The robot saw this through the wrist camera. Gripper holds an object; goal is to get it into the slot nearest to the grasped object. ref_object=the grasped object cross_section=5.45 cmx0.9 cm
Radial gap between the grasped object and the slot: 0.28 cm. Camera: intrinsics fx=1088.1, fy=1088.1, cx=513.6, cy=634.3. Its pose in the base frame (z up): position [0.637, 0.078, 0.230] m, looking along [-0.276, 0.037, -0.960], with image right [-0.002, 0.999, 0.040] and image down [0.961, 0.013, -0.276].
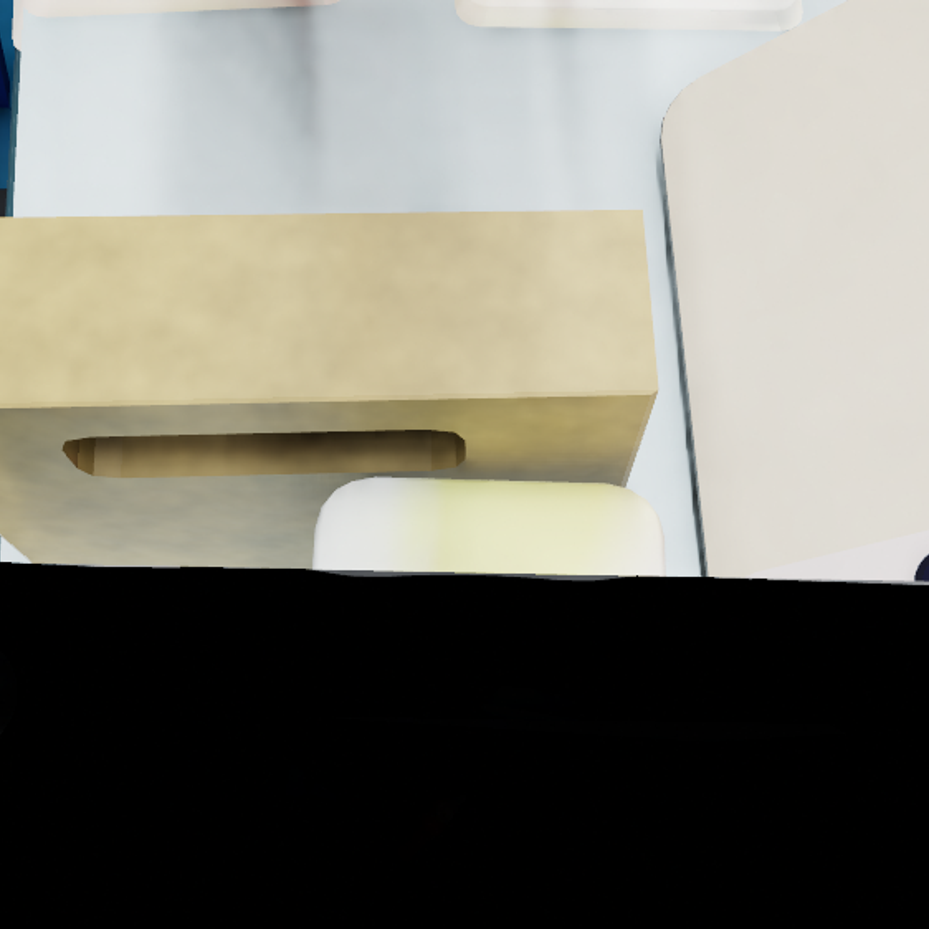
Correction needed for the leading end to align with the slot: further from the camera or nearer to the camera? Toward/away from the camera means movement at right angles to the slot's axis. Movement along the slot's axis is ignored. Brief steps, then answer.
Leading end at (491, 485), slot at (269, 454)
Gap along the axis ≈ 2.9 mm
Pushed straight in, it lands at (491, 468)
Its miss has a component of 12.0 px further from the camera
Scale that way ≈ 2.74 px/mm
Offset = 12.0 / 2.74 = 4.4 mm
Answer: nearer
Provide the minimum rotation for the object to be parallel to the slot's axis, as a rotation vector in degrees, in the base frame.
[0, 0, 3]
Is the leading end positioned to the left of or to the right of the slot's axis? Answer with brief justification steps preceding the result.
Leading end at (491, 485), slot at (269, 454)
Gap along the axis ≈ 2.9 mm
Pushed straight in, it lands at (491, 468)
Its miss has a component of 221.6 px to the right
Scale that way ≈ 6.44 px/mm
Offset = 221.6 / 6.44 = 34.4 mm
Answer: right
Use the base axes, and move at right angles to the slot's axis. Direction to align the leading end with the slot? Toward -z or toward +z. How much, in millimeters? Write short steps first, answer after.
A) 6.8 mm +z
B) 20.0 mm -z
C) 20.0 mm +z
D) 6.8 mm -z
Move to the right ≈ -34.4 mm, along [-0.05, 1.00, -0.07]
Move further from the camera ≈ -4.4 mm, along [0.00, -0.07, -1.00]
z: -34.4 × -0.07 + -4.4 × -1.0 = 6.8 mm
Answer: A
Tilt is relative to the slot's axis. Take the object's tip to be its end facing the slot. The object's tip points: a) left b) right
b
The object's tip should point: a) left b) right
a
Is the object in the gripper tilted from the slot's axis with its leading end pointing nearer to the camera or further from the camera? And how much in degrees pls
0°
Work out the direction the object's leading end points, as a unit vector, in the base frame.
[-1.00, 0.01, -0.01]
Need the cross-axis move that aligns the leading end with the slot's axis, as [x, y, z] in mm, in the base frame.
[1.6, -34.0, 6.8]
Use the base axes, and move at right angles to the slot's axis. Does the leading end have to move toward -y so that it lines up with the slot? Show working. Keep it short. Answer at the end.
Move to the right ≈ -34.4 mm, along [-0.05, 1.00, -0.07]
Move further from the camera ≈ -4.4 mm, along [0.00, -0.07, -1.00]
y: -34.4 × 1.0 + -4.4 × -0.07 = -34.1 mm
Answer: yes
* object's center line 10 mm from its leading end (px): (490, 543)
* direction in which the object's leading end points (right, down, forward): [0.01, -0.96, 0.28]
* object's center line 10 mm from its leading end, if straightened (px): (494, 543)
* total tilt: 3°
